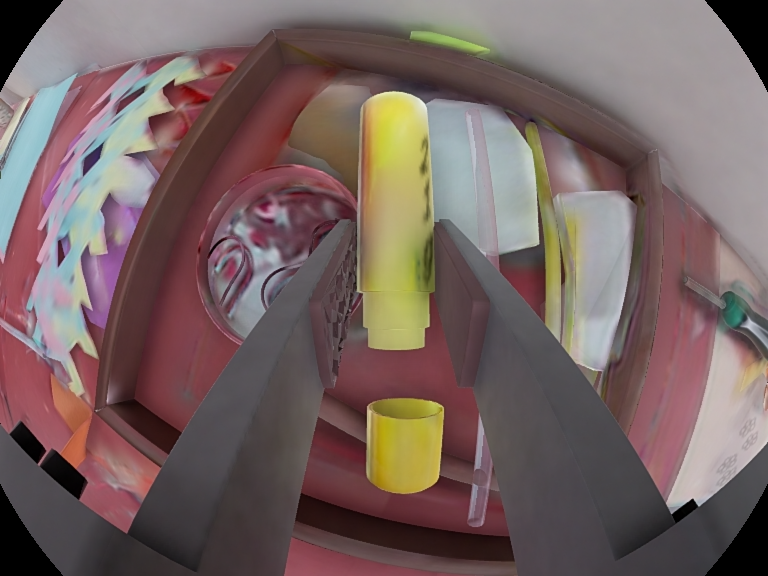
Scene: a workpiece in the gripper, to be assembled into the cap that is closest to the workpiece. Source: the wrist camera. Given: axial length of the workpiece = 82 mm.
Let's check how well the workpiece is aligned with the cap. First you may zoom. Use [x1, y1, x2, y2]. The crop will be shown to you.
[210, 140, 580, 510]
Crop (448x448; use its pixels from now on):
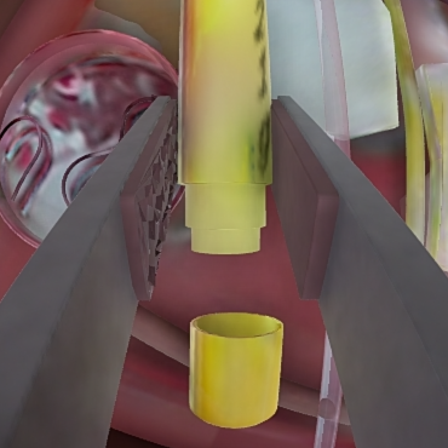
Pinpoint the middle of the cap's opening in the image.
(237,324)
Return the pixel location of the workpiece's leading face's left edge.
(191,249)
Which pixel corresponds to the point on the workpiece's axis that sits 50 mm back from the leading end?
(224,58)
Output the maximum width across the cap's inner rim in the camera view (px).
81 px
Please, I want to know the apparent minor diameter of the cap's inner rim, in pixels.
23 px
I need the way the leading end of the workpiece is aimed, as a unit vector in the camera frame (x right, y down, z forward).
[0.00, 1.00, -0.06]
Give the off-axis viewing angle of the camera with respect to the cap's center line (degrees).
73 deg
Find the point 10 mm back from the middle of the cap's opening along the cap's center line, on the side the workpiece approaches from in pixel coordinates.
(238,287)
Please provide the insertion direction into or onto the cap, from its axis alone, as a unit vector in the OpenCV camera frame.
[-0.02, 0.99, -0.10]
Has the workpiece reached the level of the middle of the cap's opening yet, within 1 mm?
no
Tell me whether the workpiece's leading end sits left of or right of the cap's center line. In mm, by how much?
left, 3.5 mm
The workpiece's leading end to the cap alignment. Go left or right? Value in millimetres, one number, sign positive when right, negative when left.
+3.5
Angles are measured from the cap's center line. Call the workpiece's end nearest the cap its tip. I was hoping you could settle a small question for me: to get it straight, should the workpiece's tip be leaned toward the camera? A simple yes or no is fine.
Yes
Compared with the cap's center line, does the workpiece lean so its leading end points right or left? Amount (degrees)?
right, 1 deg
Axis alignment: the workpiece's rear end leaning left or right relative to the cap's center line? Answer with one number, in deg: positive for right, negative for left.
-1
